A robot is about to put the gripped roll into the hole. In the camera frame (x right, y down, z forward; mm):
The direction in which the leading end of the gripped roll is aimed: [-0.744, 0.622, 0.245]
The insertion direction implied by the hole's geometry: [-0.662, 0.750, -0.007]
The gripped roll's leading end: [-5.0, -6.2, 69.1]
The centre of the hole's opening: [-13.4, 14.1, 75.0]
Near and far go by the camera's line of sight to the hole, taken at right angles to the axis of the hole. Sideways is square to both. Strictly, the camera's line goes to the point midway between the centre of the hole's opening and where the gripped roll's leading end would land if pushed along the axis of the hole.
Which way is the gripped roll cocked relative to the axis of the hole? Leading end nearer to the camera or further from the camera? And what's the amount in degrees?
Further, 15.2 deg

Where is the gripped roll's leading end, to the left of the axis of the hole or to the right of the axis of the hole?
Left

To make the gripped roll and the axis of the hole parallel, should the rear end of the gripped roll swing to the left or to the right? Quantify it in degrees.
Left, 7.5 deg

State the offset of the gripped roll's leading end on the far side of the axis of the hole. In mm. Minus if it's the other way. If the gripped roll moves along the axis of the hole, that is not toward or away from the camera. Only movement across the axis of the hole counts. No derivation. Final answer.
-5.7
